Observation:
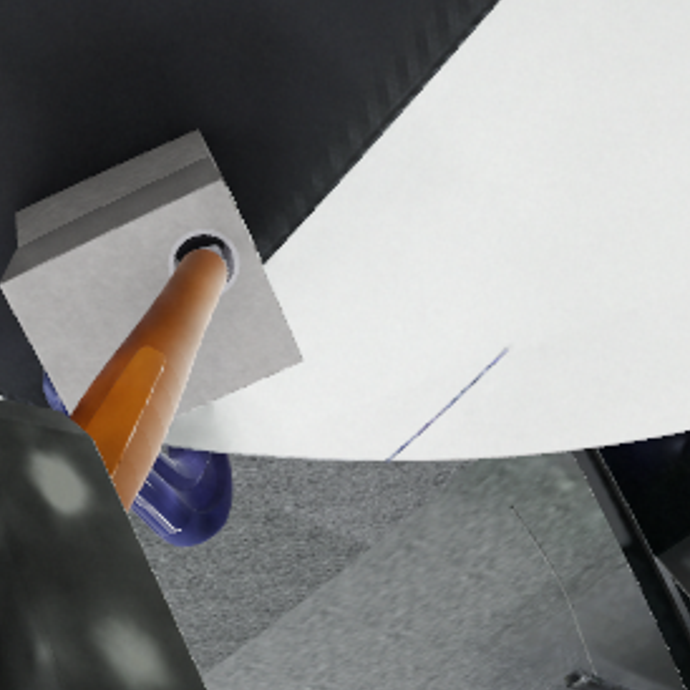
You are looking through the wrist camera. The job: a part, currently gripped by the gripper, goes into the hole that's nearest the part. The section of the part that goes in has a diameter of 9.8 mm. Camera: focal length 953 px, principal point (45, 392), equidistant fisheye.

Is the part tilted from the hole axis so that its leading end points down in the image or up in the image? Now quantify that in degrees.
Up, 1°

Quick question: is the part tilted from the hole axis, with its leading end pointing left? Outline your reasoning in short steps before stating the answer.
Leading end at (215, 250)
50 mm back along its center line: (176, 321)
If it were straight, that would be at (238, 319)
The difference has a component of 61.6 px left
At about 5.95 px/mm, that's 61.6 / 5.95 = 10.4 mm
Its tail end leans asin(10.4 / 50) = 12° that way, so its leading end points right
Final answer: No

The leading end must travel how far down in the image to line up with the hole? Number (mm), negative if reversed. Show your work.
Leading end at (215, 250), hole at (204, 264)
Gap along the axis ≈ 2.1 mm
Pushed straight in, it lands at (214, 248)
Its miss has a component of 16.1 px up in the image
Scale that way ≈ 4.43 px/mm
Offset = 16.1 / 4.43 = 3.6 mm
Final answer: 3.6

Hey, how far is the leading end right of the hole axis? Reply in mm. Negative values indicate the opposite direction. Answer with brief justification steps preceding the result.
Leading end at (215, 250), hole at (204, 264)
Gap along the axis ≈ 2.1 mm
Pushed straight in, it lands at (214, 248)
Its miss has a component of 9.5 px right
Scale that way ≈ 4.54 px/mm
Offset = 9.5 / 4.54 = 2.1 mm
Final answer: 2.1

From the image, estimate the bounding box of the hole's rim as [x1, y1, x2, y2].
[173, 234, 234, 293]

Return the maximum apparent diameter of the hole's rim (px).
61 px

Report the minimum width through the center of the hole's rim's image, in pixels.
59 px

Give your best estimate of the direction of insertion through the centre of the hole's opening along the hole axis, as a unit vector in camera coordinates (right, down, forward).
[0.09, -0.37, 0.93]

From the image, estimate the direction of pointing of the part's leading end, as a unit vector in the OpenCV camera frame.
[0.30, -0.38, 0.88]
